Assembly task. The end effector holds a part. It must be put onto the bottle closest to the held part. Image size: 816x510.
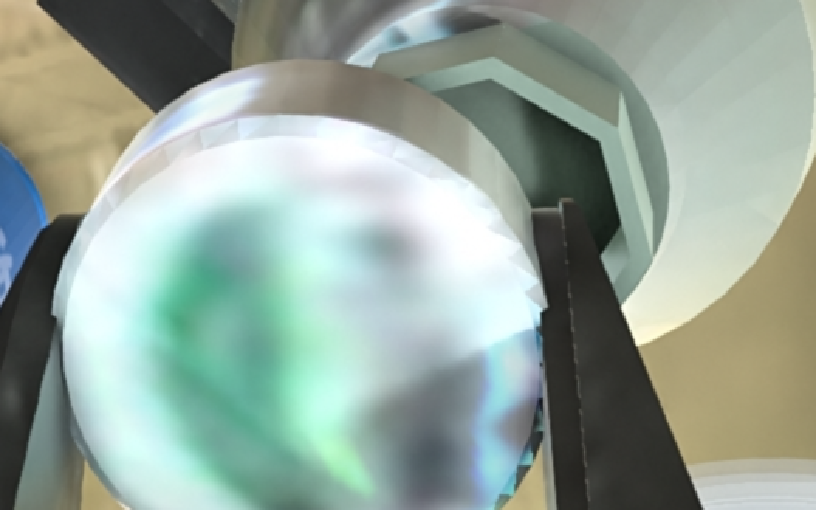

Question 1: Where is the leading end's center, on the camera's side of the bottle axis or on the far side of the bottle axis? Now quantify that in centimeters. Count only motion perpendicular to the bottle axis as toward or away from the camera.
Far side, 0.3 cm
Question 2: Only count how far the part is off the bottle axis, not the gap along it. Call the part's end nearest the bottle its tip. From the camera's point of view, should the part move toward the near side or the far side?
Toward the near side.
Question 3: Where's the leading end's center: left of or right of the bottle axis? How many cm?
Left, 0.9 cm
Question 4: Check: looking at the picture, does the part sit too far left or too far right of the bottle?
Too far left
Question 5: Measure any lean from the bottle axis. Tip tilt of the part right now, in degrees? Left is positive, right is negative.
+6°
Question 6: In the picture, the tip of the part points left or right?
left
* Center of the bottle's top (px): (469, 231)
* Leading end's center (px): (315, 279)
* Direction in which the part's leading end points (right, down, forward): [0.13, -0.29, 0.95]
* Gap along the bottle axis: 1.1 cm
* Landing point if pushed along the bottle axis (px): (340, 225)
